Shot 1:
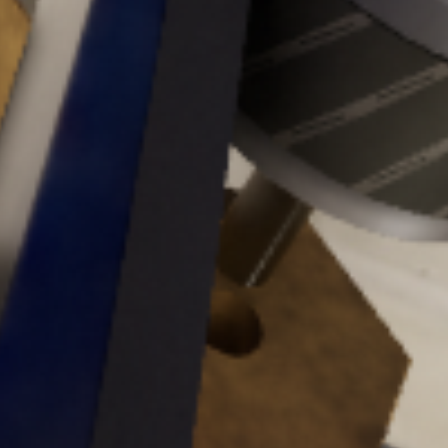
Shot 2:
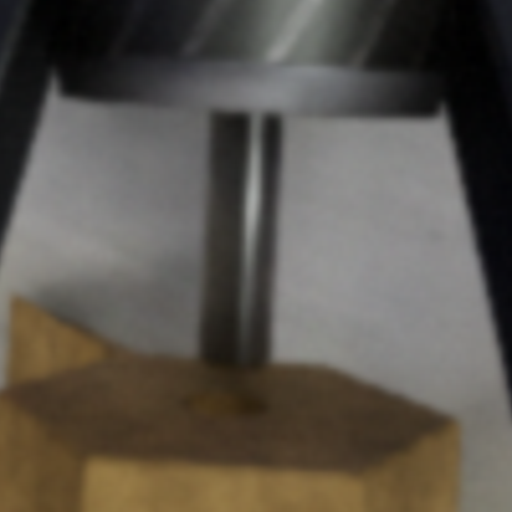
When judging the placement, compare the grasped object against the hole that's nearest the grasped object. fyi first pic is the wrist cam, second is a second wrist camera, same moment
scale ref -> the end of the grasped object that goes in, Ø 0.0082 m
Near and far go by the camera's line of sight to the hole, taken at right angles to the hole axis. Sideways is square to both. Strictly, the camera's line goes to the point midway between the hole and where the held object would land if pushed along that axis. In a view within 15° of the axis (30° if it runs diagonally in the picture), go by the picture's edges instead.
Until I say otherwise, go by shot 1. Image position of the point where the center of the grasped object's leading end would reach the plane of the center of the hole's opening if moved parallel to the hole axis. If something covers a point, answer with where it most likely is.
[228, 277]

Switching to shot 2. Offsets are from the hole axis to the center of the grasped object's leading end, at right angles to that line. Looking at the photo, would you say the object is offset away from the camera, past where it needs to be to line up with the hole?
Yes

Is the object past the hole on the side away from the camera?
Yes

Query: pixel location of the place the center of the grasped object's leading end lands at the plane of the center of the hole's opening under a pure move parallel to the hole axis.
[232, 389]

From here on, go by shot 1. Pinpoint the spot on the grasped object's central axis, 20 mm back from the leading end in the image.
[314, 141]

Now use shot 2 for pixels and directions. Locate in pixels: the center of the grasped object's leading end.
[234, 363]

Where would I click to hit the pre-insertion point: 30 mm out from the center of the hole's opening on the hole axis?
[238, 120]

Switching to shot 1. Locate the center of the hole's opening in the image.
[227, 322]

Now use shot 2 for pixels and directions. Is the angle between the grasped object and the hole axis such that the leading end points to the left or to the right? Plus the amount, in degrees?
0°

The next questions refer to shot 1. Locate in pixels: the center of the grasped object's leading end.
[238, 261]

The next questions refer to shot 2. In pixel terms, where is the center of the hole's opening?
[225, 404]

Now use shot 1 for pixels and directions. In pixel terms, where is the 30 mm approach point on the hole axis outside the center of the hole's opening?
[346, 134]

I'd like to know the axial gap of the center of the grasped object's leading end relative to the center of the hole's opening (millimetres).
2.9

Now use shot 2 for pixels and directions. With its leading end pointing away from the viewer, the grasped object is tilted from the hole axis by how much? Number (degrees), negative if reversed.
0

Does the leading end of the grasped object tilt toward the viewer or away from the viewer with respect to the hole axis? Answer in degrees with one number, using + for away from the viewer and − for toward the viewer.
0

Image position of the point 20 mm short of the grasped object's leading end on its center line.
[243, 181]
